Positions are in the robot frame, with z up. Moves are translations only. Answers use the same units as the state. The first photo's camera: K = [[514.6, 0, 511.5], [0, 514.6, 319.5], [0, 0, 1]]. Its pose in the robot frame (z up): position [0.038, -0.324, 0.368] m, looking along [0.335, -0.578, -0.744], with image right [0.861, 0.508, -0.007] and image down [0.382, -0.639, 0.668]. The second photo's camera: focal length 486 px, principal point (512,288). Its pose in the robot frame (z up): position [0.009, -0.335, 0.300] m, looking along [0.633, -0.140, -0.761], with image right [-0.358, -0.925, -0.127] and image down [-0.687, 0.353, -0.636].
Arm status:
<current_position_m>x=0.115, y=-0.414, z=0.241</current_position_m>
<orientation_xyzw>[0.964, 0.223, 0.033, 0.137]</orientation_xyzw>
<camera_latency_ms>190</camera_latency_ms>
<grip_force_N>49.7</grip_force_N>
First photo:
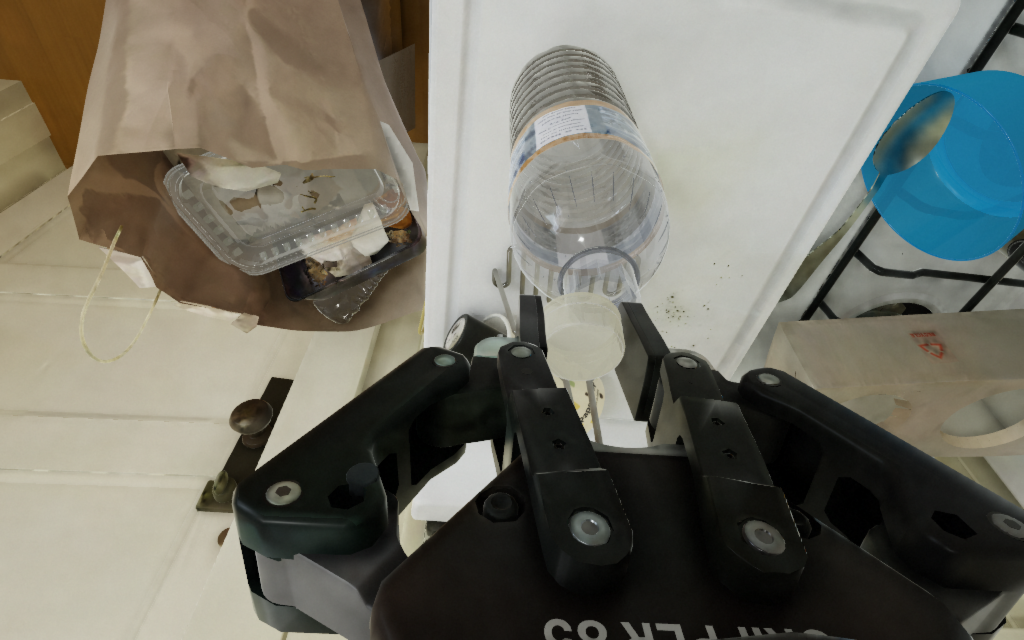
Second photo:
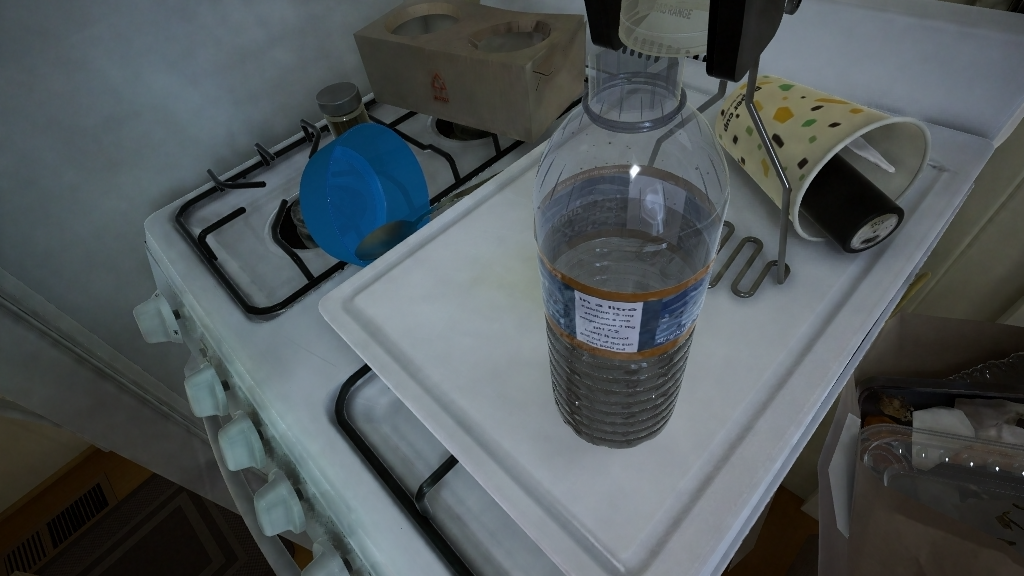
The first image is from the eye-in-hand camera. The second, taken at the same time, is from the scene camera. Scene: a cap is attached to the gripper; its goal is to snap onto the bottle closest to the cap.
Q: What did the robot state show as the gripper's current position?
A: x=0.115, y=-0.414, z=0.241

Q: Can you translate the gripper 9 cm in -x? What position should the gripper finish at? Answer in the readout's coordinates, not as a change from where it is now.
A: x=0.025, y=-0.414, z=0.241

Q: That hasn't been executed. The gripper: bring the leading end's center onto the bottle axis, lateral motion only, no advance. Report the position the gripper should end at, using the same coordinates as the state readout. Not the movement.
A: x=0.120, y=-0.407, z=0.241
